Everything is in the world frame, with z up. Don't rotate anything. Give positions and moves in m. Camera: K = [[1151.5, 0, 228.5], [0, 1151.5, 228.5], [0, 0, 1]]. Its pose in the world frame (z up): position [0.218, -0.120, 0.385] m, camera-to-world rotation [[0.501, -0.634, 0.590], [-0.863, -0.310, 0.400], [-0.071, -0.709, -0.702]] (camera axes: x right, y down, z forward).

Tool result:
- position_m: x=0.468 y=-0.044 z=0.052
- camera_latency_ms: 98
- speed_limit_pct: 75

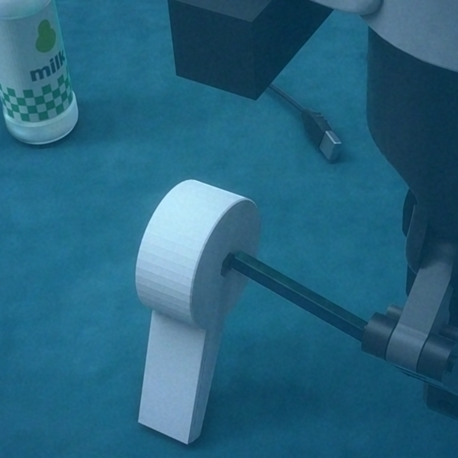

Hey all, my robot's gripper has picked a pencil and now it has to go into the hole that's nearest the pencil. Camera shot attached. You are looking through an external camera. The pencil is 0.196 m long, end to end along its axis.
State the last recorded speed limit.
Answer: 75%

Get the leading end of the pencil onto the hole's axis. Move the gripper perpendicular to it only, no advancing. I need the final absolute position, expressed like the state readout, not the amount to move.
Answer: x=0.465 y=-0.044 z=0.050

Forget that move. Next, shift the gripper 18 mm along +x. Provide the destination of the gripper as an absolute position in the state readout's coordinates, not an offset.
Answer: x=0.486 y=-0.044 z=0.052
